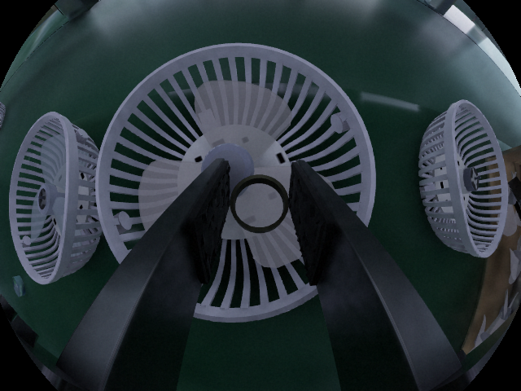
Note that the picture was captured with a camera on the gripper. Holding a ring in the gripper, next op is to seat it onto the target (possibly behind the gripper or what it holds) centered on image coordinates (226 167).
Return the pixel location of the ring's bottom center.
(259, 205)
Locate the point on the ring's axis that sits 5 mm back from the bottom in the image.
(259, 203)
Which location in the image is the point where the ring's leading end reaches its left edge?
(231, 205)
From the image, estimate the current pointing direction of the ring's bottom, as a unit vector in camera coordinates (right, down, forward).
[-0.02, 0.31, 0.95]
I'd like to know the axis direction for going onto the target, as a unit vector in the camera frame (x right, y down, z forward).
[-0.02, 0.09, 1.00]
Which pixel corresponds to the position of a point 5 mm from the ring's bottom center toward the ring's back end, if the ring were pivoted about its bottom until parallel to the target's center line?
(259, 205)
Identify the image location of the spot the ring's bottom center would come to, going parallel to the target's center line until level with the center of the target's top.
(259, 206)
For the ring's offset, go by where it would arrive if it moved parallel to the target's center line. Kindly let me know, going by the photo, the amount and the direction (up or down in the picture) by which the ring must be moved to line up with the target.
Up, 21 mm
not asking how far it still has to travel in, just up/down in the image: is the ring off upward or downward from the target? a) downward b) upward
a
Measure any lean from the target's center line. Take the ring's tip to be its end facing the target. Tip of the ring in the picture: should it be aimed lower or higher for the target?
higher
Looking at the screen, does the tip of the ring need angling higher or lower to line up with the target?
Higher
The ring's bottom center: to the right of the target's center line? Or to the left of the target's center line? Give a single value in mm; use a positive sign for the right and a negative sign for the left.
+18
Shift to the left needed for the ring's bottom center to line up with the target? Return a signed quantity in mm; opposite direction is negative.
+18
